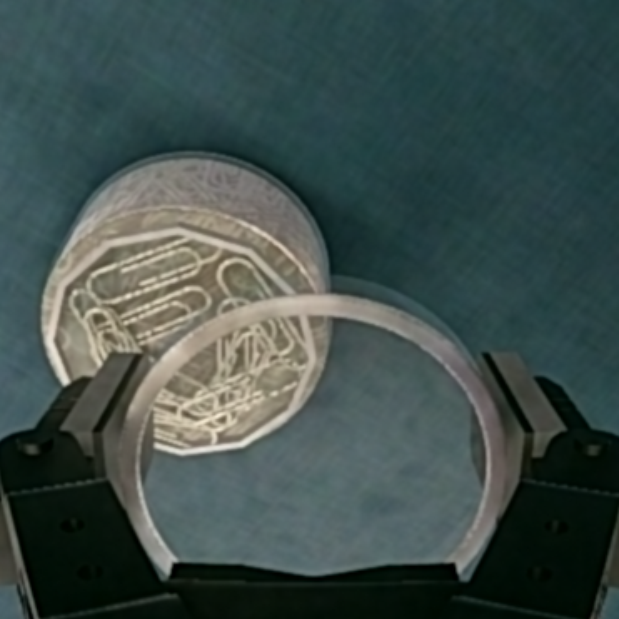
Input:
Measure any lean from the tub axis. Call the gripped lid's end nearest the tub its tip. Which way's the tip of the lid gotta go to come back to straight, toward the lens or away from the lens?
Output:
Toward
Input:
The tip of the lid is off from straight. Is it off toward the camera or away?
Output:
away
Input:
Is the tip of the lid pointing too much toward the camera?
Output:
No
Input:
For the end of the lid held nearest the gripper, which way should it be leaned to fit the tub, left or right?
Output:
right
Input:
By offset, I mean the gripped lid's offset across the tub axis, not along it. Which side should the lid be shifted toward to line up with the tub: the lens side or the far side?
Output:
the far side
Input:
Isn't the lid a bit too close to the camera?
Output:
Yes
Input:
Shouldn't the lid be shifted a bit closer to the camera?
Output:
No
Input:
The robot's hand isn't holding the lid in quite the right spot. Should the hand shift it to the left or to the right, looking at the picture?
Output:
It should shift it to the left.
